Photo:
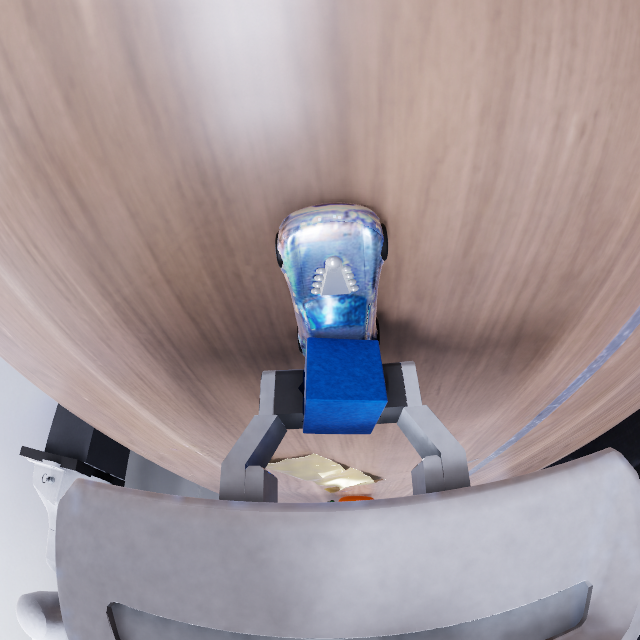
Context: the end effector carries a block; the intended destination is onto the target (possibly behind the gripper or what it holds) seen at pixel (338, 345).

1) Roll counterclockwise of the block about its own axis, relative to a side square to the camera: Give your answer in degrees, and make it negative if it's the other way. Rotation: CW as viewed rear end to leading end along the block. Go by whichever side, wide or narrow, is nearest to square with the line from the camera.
-9
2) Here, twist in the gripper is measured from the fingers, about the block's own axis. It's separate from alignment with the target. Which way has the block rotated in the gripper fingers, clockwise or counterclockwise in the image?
Clockwise
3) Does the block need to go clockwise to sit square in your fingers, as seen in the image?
No
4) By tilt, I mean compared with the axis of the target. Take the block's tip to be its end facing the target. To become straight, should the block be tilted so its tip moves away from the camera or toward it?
It should be tilted so its tip moves toward the camera.
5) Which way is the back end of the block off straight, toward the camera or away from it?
Toward the camera, by 5°.
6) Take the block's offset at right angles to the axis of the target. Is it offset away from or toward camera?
Away
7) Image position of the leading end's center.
(338, 359)
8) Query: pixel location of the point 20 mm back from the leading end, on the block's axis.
(341, 407)
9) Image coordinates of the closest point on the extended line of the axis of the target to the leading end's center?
(338, 349)
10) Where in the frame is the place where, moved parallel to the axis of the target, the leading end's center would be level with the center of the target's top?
(338, 355)
